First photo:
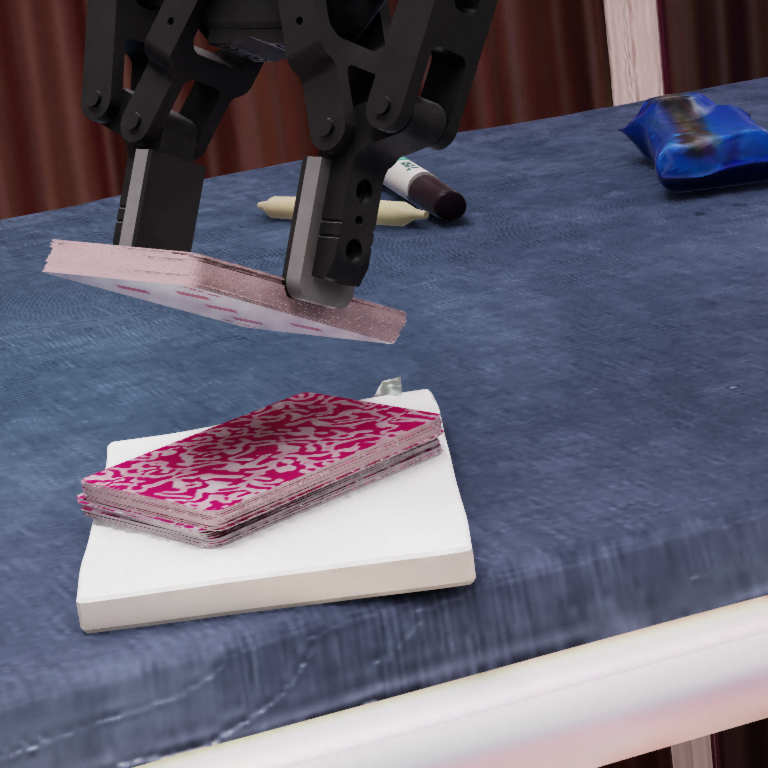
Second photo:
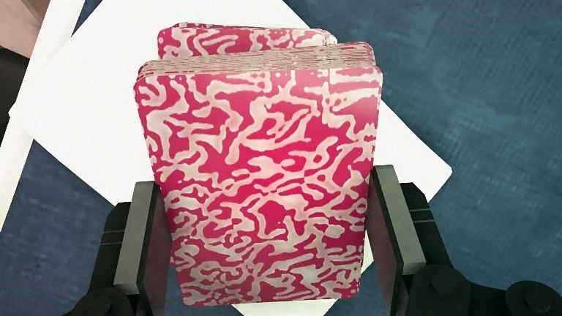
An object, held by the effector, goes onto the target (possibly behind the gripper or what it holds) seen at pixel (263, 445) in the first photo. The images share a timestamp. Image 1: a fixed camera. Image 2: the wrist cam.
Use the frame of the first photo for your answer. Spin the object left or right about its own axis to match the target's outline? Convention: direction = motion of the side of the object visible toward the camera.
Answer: left

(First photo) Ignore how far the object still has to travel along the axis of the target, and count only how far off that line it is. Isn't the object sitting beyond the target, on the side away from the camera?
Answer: Yes

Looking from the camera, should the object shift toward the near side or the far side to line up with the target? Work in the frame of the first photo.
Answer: Near side

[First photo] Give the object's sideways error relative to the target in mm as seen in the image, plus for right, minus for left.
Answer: -6.2 mm

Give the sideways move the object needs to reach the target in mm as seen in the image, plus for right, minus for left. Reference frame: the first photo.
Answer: +6.2 mm

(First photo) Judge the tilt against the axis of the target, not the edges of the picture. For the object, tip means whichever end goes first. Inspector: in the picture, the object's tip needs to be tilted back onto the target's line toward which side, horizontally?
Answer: Right

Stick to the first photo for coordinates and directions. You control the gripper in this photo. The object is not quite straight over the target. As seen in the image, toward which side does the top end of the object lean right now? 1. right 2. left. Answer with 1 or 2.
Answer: 1

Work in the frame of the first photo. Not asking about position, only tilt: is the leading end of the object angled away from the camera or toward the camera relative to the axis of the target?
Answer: toward

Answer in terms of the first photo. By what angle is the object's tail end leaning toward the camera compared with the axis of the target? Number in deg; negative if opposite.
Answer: -18

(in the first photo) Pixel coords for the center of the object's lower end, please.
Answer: [222, 310]

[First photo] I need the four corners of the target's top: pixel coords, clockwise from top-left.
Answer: [74, 477], [304, 391], [447, 414], [215, 508]

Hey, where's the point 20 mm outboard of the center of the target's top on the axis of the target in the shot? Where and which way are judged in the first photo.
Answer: [254, 376]

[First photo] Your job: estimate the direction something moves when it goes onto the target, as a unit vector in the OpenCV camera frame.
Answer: [0.11, 0.96, 0.27]

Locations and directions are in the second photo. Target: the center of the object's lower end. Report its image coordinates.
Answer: [268, 182]

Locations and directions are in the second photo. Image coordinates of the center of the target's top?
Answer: [242, 154]

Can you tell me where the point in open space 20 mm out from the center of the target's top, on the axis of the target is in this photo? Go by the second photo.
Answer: [240, 168]

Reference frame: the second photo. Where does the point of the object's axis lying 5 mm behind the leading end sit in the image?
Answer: [269, 194]

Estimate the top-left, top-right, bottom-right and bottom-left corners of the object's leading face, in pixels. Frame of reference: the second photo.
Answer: [136, 58], [374, 39], [362, 270], [193, 284]

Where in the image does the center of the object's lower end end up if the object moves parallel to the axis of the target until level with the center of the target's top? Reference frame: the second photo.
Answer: [266, 152]

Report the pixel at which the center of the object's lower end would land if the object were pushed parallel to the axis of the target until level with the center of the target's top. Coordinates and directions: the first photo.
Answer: [240, 442]
